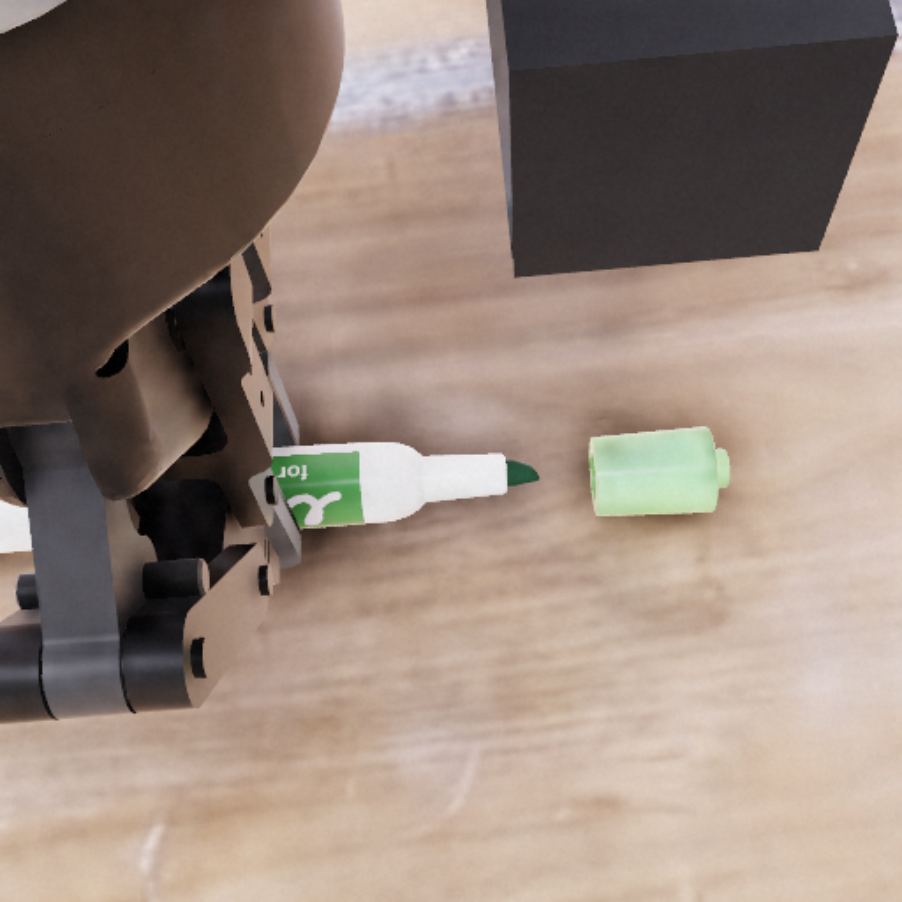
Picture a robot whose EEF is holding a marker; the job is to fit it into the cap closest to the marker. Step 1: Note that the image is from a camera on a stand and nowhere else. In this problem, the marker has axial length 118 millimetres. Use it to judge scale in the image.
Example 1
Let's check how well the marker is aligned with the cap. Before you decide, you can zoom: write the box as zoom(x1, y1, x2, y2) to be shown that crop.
zoom(390, 280, 680, 570)
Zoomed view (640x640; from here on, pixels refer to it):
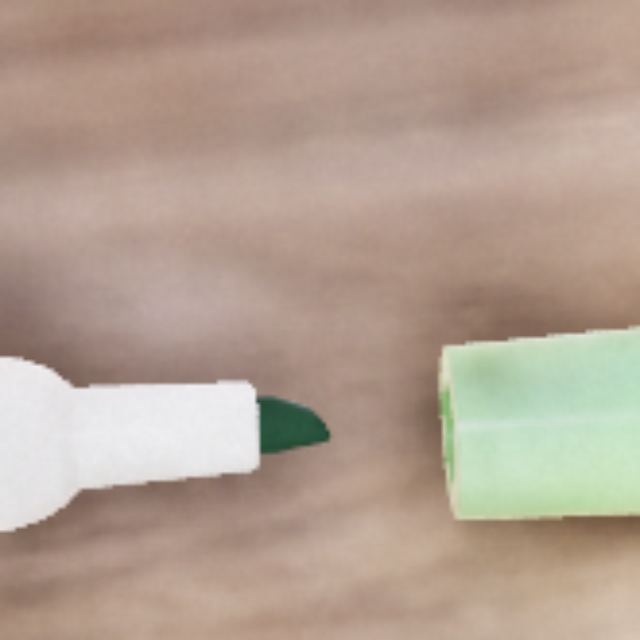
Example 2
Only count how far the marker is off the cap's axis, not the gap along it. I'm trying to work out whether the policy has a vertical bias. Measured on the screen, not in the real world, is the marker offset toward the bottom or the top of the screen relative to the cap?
Top
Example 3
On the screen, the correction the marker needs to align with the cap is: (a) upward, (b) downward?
(b) downward
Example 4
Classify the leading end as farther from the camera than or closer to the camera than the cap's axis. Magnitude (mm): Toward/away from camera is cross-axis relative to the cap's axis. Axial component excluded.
Hard to tell from this view: probably between 14 mm closer and 3 mm farther. I'd look again from closer, or from another side.
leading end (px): [329, 427]
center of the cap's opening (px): [449, 433]
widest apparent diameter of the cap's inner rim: 107 px
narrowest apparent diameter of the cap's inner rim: 9 px
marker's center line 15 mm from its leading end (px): [164, 438]
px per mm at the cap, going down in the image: 11.1
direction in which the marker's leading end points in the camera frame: [1.00, -0.07, -0.01]
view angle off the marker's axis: 87°
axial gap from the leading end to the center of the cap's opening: 11 mm
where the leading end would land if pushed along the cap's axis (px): [447, 419]
